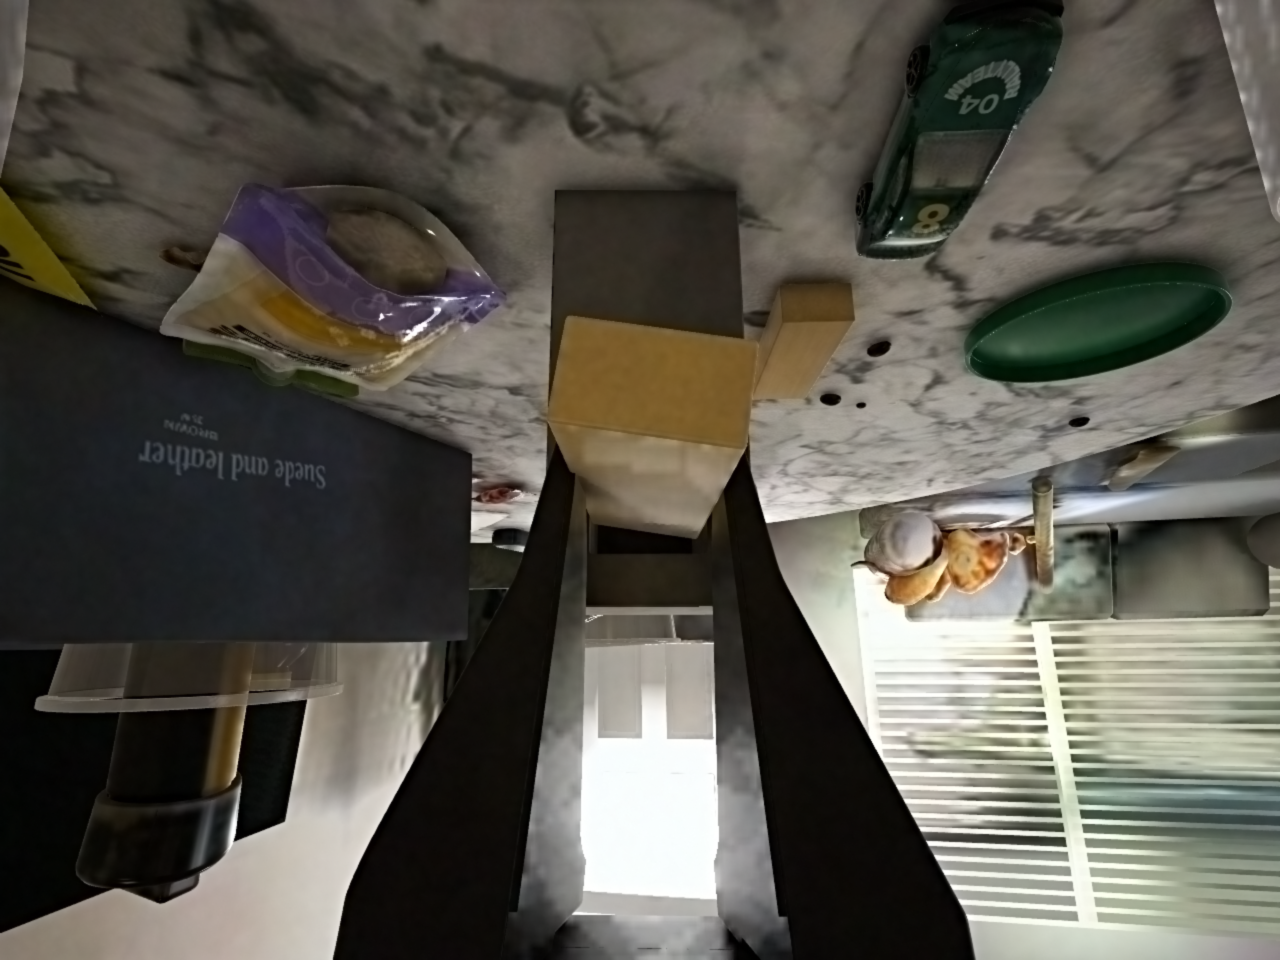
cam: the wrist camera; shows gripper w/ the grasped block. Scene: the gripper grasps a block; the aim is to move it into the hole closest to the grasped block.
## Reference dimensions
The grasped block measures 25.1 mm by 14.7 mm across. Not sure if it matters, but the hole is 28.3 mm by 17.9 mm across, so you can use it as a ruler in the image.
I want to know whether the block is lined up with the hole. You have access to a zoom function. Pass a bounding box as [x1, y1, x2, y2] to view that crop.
[470, 310, 740, 580]
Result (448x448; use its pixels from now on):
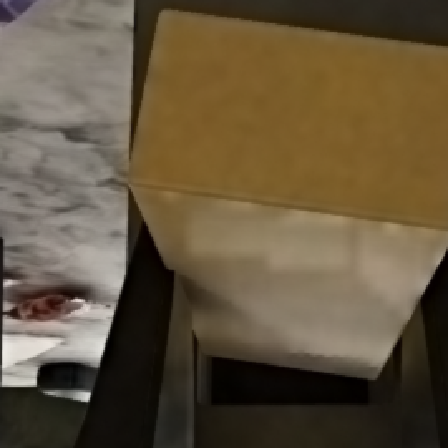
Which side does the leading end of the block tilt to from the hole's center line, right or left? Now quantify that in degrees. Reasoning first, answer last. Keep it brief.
Leading end at [297, 318]
50 mm back along its center line: [301, 212]
If it were straight, that would be at [311, 211]
The difference has a component of 10.1 px left
At about 10.24 px/mm, that's 10.1 / 10.24 = 1.0 mm
Its rear end leans asin(1.0 / 50) = 1° that way, so its leading end points right
=> 1° right
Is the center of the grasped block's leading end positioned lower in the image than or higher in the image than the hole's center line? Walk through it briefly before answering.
Leading end at [297, 318], hole at [295, 342]
Gap along the axis ≈ 2.7 mm
Pushed straight in, it lands at [296, 322]
Its miss has a component of 20.8 px toward the top of the picture
Scale that way ≈ 6.74 px/mm
Offset = 20.8 / 6.74 = 3.1 mm
=> higher
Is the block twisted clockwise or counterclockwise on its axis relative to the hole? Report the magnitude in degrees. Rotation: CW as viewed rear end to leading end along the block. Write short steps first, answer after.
Across its leading end, its midline runs from [211, 305] to [383, 330]
Matched to the hole, that would run from [209, 318] to [384, 317]
So it's rolled about 9° clockwise
=> 9° clockwise
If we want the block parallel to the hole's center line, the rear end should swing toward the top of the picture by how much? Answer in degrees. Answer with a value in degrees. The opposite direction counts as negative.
0
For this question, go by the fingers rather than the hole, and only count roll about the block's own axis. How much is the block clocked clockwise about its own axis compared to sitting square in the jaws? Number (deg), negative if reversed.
8
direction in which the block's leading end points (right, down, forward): [0.01, 0.24, 0.97]
